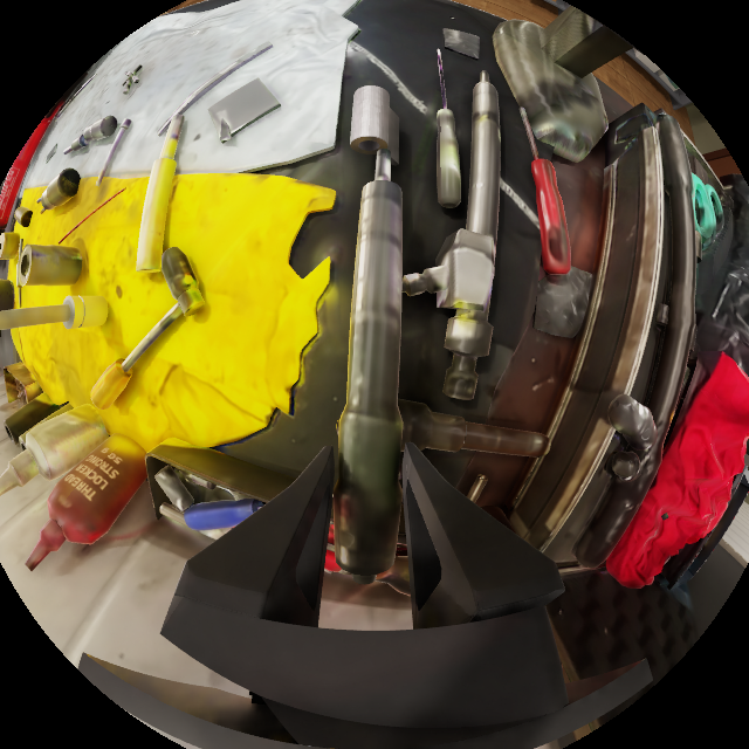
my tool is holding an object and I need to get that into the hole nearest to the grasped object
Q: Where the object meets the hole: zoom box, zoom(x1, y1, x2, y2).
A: zoom(310, 90, 430, 210)
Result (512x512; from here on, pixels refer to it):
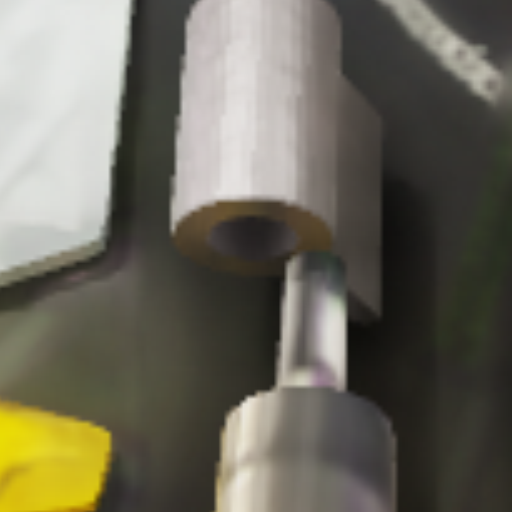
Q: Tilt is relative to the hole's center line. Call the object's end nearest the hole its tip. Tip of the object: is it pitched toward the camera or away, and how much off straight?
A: Away, 15°
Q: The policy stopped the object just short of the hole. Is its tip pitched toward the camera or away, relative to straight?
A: Its tip is pitched away from the camera.
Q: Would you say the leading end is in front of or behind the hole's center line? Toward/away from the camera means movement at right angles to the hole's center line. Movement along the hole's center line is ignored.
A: behind
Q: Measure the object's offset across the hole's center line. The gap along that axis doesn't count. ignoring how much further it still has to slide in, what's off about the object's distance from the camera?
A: it's too far
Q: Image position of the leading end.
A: [316, 266]
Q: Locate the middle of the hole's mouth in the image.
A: [252, 238]
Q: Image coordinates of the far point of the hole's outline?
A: [252, 259]
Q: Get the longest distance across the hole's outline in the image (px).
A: 90
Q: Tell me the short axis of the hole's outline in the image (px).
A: 43
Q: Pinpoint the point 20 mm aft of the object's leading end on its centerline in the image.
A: [311, 381]
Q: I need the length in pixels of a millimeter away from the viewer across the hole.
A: 4.0
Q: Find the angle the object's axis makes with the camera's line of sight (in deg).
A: 45
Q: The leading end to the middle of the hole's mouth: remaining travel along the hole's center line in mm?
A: 2 mm
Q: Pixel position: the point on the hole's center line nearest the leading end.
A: [252, 248]
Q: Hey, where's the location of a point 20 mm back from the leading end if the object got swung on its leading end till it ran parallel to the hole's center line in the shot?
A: [312, 403]
